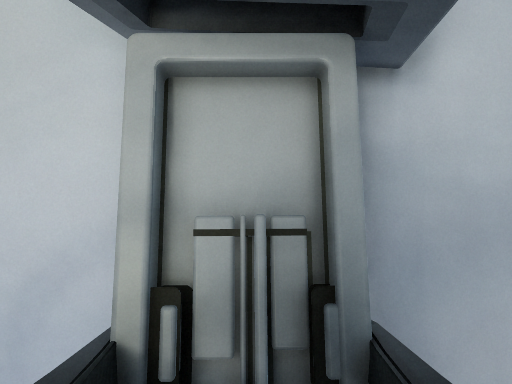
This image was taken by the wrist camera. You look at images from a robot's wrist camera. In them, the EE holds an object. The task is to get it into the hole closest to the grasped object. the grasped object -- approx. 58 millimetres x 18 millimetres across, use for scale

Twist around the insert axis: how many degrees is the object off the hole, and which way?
9°, clockwise

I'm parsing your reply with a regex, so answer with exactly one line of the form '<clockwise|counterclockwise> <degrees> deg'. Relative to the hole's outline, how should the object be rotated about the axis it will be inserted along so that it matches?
counterclockwise 9 deg

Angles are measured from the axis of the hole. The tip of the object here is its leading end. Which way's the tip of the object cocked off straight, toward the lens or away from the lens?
Away

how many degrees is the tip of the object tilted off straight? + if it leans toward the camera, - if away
-15°

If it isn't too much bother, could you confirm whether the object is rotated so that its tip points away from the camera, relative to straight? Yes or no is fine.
Yes

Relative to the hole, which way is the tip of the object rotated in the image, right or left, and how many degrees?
Left, 5 degrees

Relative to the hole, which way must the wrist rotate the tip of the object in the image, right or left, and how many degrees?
Right, 5 degrees

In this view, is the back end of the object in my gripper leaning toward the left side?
No

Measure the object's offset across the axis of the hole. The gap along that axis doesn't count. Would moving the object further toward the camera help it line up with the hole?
Yes

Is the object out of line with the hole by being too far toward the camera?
No
